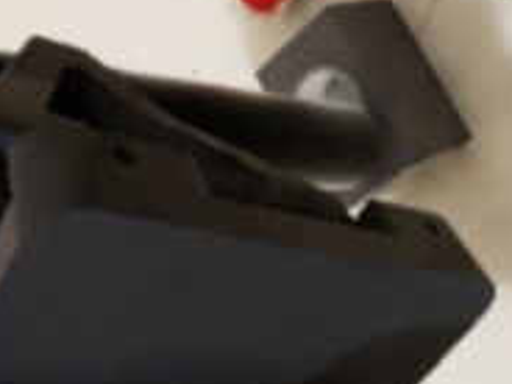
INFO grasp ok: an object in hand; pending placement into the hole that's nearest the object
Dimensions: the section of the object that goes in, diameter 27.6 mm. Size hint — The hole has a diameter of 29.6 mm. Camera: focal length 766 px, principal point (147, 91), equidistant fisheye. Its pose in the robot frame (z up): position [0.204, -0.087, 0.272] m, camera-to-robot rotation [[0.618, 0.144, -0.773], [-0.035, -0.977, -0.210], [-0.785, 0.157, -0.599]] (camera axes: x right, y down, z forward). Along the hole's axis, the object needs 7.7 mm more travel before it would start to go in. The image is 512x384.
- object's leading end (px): (345, 147)
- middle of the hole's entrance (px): (328, 113)
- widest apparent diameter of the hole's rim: 85 px
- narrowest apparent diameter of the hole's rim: 64 px
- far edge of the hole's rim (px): (298, 123)
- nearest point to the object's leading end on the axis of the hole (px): (314, 117)
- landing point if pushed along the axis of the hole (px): (359, 142)

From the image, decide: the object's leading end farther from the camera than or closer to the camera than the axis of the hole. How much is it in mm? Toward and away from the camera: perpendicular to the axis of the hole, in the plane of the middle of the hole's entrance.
closer, 9.5 mm

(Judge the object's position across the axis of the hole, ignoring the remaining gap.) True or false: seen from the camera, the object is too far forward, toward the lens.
True

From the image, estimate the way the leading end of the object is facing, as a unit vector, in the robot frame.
[0.02, -0.26, -0.96]

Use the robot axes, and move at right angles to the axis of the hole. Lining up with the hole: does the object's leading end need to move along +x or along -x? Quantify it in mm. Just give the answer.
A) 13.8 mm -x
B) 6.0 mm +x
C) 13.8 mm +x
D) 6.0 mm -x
A

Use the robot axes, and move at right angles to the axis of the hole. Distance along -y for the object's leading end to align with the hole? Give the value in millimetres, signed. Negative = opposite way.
-7.8

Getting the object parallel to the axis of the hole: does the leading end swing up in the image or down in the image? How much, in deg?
up, 14 degrees

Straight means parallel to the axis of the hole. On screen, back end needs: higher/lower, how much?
Lower, 14°

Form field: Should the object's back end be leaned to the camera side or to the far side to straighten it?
The back end should be leaned 5° to the far side.

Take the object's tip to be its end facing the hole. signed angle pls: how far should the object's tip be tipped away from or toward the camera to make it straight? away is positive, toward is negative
-5°
